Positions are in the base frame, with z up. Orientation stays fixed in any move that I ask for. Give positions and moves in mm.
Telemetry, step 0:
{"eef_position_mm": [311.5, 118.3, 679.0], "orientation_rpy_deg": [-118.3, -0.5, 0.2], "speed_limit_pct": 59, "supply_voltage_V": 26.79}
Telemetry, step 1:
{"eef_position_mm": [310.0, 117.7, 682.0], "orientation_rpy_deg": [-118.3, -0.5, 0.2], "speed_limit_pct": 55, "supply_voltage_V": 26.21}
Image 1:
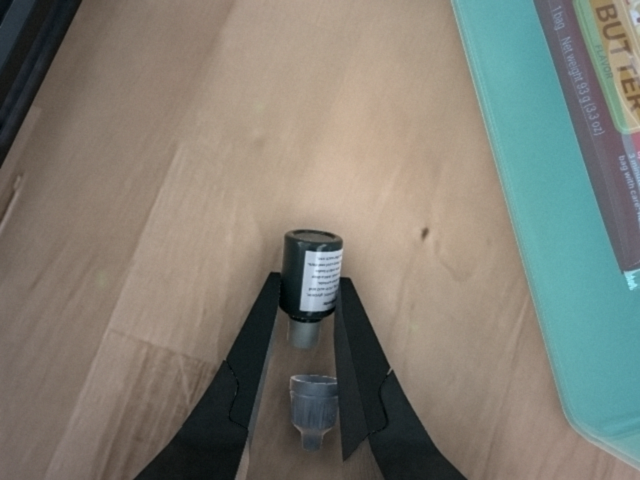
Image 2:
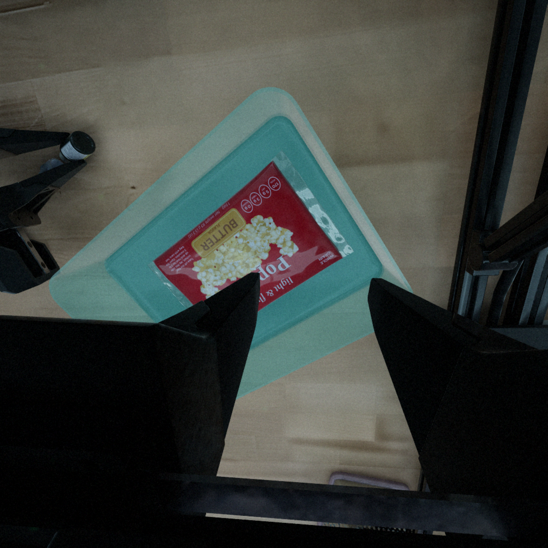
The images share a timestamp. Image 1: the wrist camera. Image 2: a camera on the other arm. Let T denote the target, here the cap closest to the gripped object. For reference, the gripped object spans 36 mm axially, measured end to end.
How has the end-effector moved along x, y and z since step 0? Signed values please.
[-1.5, -0.6, 3.0]
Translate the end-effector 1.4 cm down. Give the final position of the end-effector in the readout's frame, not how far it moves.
[310.0, 117.7, 668.0]
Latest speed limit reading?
55%
